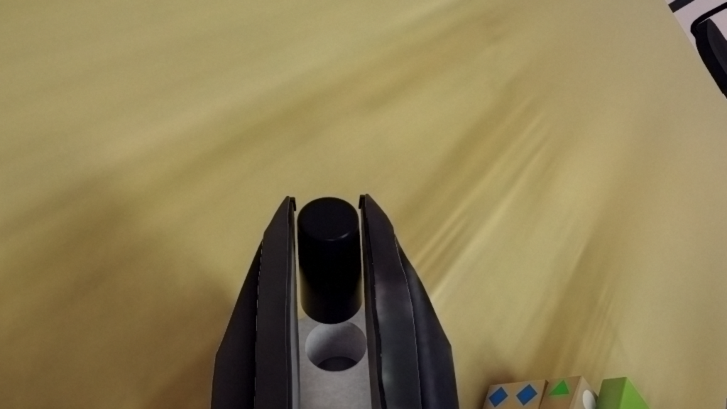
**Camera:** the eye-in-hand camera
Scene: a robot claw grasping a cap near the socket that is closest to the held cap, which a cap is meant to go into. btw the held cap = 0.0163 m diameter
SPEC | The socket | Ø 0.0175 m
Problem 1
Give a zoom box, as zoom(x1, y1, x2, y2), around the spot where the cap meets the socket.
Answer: zoom(210, 120, 460, 370)
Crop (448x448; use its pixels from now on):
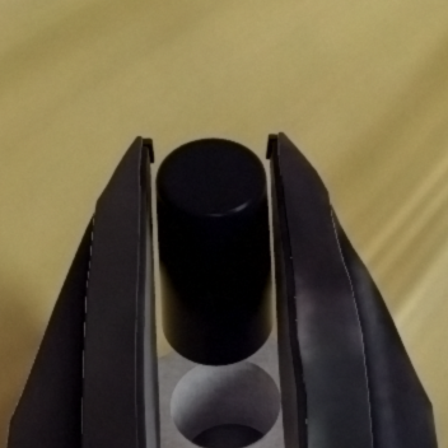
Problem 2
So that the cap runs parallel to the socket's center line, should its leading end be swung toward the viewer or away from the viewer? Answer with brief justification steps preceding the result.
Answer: If it were straight, the cap would be seen about 41° from end-on
It's seen about 35° from end-on
Its rear end leans 41 - 35 = 6° toward the viewer, so its leading end points away from the viewer
So: toward
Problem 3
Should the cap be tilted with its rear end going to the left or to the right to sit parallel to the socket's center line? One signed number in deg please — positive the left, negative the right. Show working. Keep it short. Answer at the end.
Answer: Leading end at [217, 318]
30 mm back along its center line: [211, 175]
If it were straight, that would be at [207, 159]
The difference has a component of 2.6 px to the right
At about 8.09 px/mm, that's 2.6 / 8.09 = 0.3 mm
Its rear end leans asin(0.3 / 30) = 1° that way, so its leading end points to the left
So: 1
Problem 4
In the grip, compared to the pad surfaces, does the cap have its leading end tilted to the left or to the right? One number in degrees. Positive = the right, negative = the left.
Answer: 1
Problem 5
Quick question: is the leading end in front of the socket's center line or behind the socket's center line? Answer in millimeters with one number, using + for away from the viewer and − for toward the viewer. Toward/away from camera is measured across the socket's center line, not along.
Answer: 0.2
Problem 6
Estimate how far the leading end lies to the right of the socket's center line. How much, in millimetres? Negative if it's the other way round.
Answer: -0.3
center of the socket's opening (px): [225, 402]
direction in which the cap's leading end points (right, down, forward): [-0.02, 0.71, 0.70]
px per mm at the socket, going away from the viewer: 5.3
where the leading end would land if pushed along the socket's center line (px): [223, 401]
